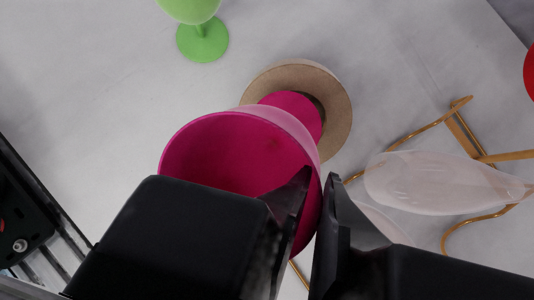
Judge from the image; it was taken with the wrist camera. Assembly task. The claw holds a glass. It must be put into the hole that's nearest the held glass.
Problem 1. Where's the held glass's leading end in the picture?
(284, 127)

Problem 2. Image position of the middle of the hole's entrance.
(293, 122)

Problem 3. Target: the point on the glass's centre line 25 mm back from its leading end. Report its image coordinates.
(280, 132)

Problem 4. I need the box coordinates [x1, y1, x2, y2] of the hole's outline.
[261, 90, 326, 151]

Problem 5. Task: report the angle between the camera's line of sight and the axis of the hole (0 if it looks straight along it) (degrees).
23

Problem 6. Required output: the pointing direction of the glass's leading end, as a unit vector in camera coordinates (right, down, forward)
[0.21, -0.28, 0.94]

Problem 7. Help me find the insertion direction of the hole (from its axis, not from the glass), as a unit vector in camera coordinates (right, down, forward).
[0.06, -0.48, 0.88]

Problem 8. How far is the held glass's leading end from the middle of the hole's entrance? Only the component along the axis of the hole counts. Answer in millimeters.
Hard to tell at this size: probably 19 to 54 mm. A closer look would settle it.

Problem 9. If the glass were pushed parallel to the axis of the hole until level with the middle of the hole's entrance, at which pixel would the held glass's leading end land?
(284, 113)

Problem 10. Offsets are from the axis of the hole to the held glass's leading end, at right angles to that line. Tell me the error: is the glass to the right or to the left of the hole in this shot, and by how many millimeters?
To the left, 10 millimeters

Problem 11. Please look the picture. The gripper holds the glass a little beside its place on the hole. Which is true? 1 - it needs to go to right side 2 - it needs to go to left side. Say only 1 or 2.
1

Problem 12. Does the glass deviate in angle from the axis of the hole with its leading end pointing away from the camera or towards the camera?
away

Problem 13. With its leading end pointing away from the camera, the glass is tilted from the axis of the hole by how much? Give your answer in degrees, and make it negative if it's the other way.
+12

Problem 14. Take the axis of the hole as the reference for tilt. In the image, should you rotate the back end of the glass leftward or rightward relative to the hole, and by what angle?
Rightward, 8°

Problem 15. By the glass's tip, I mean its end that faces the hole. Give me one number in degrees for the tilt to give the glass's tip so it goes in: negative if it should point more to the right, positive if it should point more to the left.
+8°

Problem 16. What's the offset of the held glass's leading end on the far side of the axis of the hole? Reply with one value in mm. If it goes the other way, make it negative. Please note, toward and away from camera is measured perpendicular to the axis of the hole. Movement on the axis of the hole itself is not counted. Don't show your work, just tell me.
-13
